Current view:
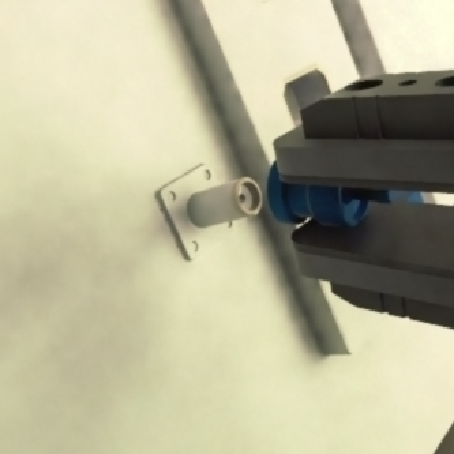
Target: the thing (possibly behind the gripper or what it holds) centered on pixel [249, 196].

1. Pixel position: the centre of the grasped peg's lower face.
(285, 187)
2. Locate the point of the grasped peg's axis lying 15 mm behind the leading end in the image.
(355, 190)
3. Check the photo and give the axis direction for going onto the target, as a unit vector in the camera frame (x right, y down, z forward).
[-0.69, 0.17, 0.70]
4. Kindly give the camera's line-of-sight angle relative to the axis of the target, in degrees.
48
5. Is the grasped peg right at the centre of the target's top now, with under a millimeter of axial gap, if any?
no
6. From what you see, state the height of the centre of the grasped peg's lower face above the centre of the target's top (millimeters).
11.8
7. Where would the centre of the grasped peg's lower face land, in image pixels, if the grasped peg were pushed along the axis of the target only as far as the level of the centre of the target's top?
(241, 198)
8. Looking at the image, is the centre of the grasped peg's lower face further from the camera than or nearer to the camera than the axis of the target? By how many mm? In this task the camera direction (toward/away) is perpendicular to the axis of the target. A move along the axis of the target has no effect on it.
2.5 mm nearer
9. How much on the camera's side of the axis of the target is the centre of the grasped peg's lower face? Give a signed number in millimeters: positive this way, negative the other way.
2.5
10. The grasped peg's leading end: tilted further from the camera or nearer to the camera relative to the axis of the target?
nearer
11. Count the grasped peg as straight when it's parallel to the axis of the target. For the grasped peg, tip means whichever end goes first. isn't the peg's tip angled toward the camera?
yes
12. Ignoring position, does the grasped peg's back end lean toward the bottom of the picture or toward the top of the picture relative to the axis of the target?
down
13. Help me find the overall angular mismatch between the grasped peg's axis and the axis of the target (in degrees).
16
